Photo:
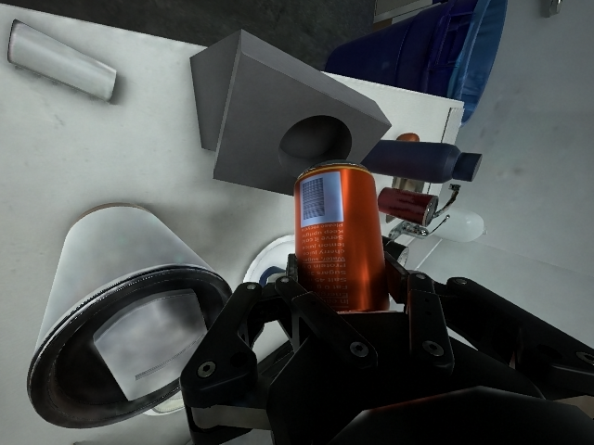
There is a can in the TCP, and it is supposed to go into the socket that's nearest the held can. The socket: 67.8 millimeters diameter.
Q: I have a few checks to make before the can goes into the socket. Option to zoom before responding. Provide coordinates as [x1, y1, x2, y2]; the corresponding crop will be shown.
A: [200, 100, 480, 380]
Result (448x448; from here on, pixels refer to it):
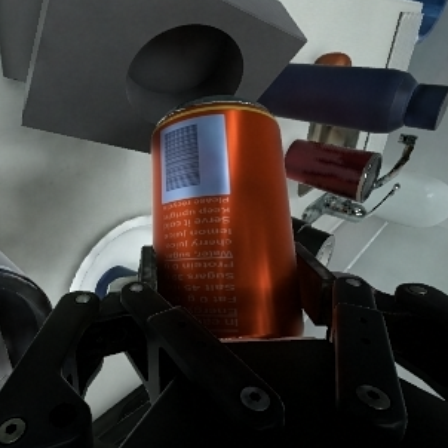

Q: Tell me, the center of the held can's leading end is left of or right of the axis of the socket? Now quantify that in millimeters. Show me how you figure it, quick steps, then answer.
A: Leading end at (212, 121), socket at (184, 82)
Gap along the axis ≈ 28.5 mm
Pushed straight in, it lands at (200, 86)
Its miss has a component of 14.0 px right
Scale that way ≈ 1.78 px/mm
Offset = 14.0 / 1.78 = 7.9 mm
Answer: right, 7.9 mm

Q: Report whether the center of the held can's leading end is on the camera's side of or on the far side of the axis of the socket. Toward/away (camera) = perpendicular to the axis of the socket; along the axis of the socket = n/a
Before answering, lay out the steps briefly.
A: Leading end at (212, 121), socket at (184, 82)
Gap along the axis ≈ 28.5 mm
Pushed straight in, it lands at (200, 86)
Its miss has a component of 9.4 px away from the camera
Scale that way ≈ 1.38 px/mm
Offset = 9.4 / 1.38 = 6.8 mm
Answer: far side

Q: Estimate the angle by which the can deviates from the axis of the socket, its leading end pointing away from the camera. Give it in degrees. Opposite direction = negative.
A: -17

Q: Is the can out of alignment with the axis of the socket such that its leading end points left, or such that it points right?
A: right

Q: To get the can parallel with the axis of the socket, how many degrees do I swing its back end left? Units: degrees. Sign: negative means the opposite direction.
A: -13
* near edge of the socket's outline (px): (166, 30)
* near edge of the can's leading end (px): (200, 95)
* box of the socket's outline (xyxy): [125, 24, 243, 126]
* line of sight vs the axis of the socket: 39°
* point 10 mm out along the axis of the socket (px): (188, 94)
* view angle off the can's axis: 64°
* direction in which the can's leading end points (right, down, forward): [-0.01, -0.97, 0.25]
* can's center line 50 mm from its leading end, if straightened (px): (238, 198)
